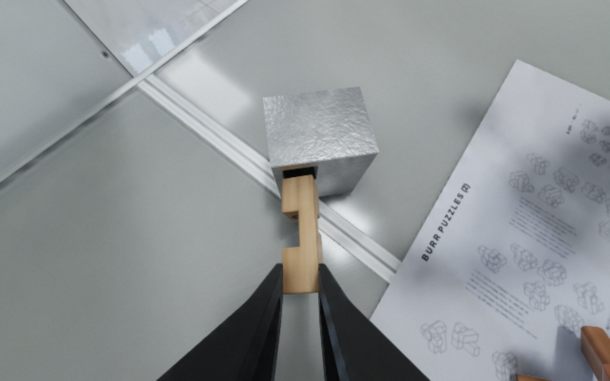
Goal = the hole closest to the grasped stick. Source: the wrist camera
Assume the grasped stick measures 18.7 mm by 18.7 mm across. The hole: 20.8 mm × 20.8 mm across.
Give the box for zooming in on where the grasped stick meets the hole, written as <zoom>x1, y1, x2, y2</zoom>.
<zoom>200, 140, 390, 330</zoom>
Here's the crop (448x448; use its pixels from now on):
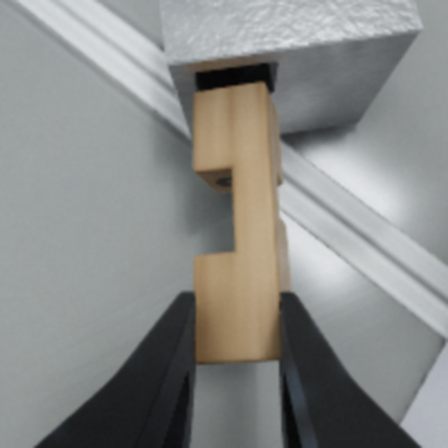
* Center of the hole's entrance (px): (236, 83)
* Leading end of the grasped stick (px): (237, 101)
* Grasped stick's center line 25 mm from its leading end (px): (241, 193)
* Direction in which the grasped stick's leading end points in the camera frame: [-0.04, -0.90, 0.43]
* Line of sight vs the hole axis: 67 deg
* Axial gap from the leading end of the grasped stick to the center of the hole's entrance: 2.9 mm
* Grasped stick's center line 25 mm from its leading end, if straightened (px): (251, 195)
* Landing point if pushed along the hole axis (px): (235, 91)

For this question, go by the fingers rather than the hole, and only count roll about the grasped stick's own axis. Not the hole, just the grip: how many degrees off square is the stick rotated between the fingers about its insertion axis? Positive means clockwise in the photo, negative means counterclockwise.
-13°

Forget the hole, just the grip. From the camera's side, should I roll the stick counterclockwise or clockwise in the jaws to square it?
clockwise

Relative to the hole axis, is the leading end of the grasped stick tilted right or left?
Right

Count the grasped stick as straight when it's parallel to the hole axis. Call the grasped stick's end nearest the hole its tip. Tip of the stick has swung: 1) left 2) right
2

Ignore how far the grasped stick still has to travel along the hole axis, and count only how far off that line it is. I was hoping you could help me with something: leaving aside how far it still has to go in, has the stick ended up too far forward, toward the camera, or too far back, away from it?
back

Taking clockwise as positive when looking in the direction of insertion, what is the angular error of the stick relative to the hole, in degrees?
-13°

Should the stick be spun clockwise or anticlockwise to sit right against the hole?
clockwise

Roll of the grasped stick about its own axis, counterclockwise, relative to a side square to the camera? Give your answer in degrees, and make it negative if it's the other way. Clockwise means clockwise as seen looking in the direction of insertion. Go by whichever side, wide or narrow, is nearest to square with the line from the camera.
+13

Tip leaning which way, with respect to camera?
Away from the camera.

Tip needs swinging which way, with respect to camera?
Toward the camera.
